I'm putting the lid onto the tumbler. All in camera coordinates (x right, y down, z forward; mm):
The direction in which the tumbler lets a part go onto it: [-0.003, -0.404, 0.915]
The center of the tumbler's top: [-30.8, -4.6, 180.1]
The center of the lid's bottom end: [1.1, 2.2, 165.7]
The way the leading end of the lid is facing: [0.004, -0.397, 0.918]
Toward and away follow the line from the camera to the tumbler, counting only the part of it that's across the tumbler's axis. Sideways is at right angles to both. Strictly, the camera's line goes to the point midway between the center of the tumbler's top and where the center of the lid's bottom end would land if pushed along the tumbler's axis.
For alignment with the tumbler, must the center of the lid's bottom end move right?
no
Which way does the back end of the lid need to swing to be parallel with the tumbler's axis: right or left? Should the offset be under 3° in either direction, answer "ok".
ok
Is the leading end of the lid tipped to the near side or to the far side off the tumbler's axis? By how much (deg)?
far side, 0.4°
